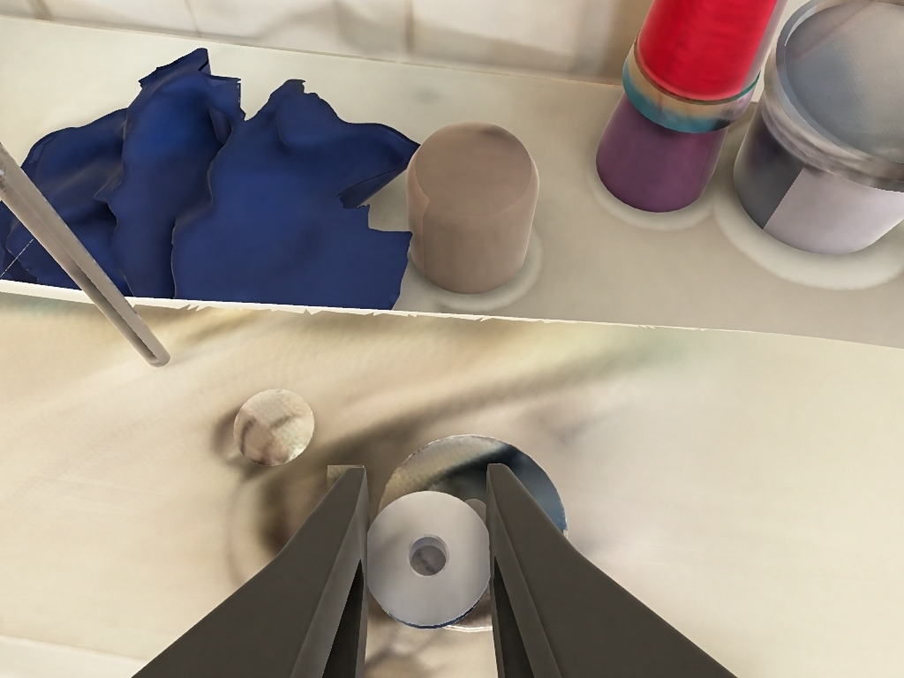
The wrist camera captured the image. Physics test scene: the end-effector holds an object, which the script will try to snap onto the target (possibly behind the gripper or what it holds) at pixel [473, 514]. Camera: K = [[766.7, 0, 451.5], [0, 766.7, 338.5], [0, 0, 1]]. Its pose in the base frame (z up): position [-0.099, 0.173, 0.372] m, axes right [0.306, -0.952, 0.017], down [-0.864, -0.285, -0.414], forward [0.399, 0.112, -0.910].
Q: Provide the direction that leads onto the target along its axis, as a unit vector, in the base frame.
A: [0.00, 0.00, -1.00]

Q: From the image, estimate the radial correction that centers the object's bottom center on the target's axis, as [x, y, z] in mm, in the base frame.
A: [11.1, -4.7, 0.0]

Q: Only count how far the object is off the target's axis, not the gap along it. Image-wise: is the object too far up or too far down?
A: Too far down

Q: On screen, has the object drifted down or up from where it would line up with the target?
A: Down

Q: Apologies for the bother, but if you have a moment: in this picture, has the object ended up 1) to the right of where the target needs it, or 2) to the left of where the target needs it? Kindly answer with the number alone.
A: 2

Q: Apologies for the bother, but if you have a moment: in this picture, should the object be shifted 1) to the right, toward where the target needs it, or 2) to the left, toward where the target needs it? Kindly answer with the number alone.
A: 1

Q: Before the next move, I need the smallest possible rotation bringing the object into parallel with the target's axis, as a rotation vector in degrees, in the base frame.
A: [0, 0, 0]

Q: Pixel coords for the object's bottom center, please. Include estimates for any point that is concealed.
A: (428, 563)

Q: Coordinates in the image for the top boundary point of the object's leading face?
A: (429, 502)

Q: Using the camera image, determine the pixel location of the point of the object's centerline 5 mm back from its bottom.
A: (428, 559)

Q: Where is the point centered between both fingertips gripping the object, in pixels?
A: (427, 494)

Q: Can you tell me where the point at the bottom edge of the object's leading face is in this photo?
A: (427, 629)

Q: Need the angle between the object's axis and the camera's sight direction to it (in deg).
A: 8

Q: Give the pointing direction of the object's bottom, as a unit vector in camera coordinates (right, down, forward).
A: [-0.02, 0.41, 0.91]

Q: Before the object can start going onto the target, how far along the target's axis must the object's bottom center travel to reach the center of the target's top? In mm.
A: Can't tell exactly from nearly end-on: about 0 to 14 mm. A look from the side would help.

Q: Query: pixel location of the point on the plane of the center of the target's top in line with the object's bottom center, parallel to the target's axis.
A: (428, 566)
